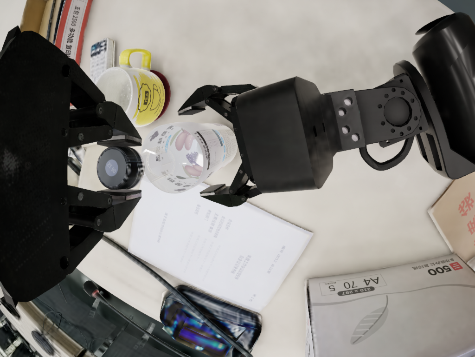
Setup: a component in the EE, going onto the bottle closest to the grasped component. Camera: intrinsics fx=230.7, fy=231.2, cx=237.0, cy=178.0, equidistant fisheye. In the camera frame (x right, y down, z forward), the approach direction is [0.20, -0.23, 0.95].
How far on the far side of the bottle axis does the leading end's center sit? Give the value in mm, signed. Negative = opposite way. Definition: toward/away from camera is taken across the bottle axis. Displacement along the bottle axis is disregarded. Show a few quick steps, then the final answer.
Leading end at (127, 168), bottle at (148, 166)
Gap along the axis ≈ 8.8 mm
Pushed straight on, it lands at (133, 165)
Its miss has a component of 13.5 px farther from the camera
Scale that way ≈ 1.01 px/mm
Offset = 13.5 / 1.01 = 13.4 mm
Final answer: 13.4
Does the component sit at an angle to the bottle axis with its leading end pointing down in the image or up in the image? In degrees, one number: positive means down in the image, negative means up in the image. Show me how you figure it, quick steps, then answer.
Leading end at (127, 168)
20 mm back along its center line: (111, 167)
If it were straight, that would be at (110, 173)
The difference has a component of 4.9 px up in the image
At about 1.45 px/mm, that's 4.9 / 1.45 = 3.4 mm
Its tail end leans asin(3.4 / 20) = 10° that way, so its leading end points down in the image
Final answer: 10
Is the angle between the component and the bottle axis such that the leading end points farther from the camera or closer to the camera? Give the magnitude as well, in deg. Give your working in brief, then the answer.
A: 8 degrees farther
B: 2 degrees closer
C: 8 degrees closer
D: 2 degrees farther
Leading end at (127, 168)
20 mm back along its center line: (111, 167)
If it were straight, that would be at (110, 173)
The difference has a component of 2.8 px closer to the camera
At about 1.0 px/mm, that's 2.8 / 1.0 = 2.8 mm
Its tail end leans asin(2.8 / 20) = 8° that way, so its leading end points farther from the camera
Final answer: A
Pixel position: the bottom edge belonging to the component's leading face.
(131, 188)
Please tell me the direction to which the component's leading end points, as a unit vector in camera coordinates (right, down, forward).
[0.11, -0.03, 0.99]
